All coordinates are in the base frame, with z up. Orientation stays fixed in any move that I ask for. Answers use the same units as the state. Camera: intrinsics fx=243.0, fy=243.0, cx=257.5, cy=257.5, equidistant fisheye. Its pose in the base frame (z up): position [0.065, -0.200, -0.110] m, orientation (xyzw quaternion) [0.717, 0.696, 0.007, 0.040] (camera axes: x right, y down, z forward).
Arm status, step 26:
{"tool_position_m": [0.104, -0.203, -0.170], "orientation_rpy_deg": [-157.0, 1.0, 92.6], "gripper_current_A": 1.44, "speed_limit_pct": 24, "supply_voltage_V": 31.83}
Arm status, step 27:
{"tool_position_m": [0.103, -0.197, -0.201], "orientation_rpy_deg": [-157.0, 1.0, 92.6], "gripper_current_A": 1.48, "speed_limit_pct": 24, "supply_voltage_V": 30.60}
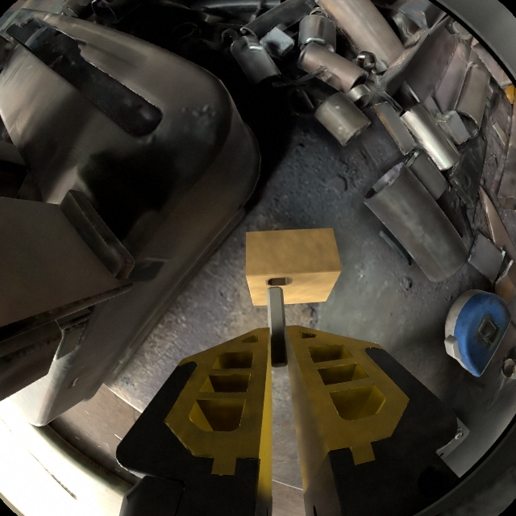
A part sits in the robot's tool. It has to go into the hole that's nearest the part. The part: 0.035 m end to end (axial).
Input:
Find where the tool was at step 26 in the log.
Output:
[0.104, -0.203, -0.170]
